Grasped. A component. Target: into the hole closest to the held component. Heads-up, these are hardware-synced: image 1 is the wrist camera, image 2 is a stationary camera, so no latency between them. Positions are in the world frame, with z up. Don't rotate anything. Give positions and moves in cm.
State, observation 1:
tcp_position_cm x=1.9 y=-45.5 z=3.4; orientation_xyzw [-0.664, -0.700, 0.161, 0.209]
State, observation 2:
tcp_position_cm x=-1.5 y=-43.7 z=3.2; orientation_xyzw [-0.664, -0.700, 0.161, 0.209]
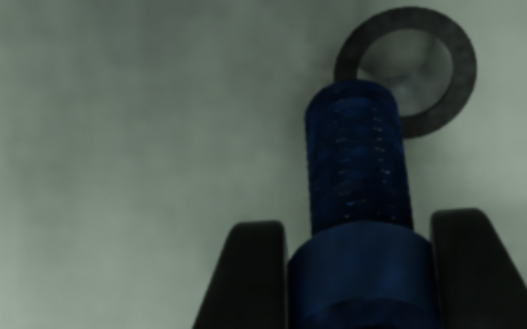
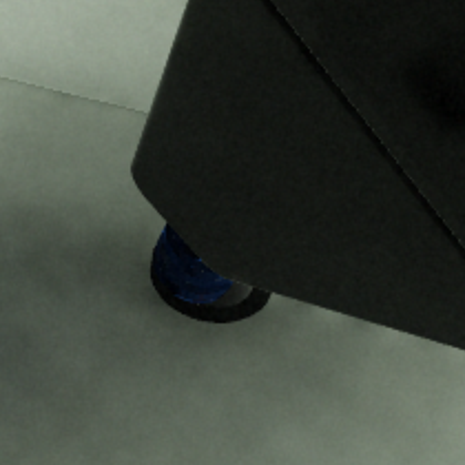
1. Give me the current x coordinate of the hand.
-1.5
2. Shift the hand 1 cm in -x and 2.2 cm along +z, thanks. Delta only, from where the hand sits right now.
x=-1.0 y=0.0 z=2.2
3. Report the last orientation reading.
[-0.664, -0.700, 0.161, 0.209]
